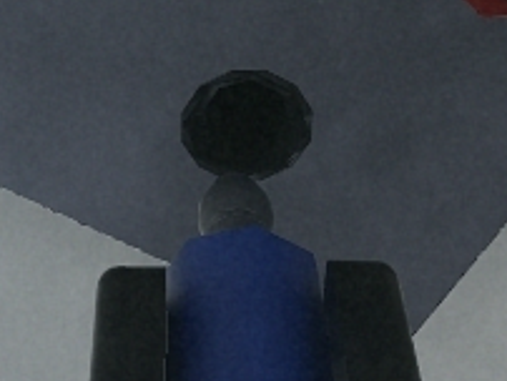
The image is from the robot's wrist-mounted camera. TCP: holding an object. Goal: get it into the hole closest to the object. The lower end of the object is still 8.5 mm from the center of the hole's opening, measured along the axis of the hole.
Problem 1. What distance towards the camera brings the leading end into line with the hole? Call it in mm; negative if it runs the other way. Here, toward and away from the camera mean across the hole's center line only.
+3
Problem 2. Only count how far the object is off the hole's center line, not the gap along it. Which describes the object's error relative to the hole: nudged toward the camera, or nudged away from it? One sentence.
It's nudged away from the camera.
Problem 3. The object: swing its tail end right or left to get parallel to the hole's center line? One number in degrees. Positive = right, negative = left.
+1.4
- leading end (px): x=234, y=189
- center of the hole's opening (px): x=246, y=126
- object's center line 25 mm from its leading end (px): x=243, y=341
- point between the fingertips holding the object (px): x=244, y=339
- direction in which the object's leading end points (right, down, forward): [0.01, -0.46, 0.89]
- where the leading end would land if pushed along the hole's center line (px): x=229, y=147
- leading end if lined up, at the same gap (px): x=252, y=168
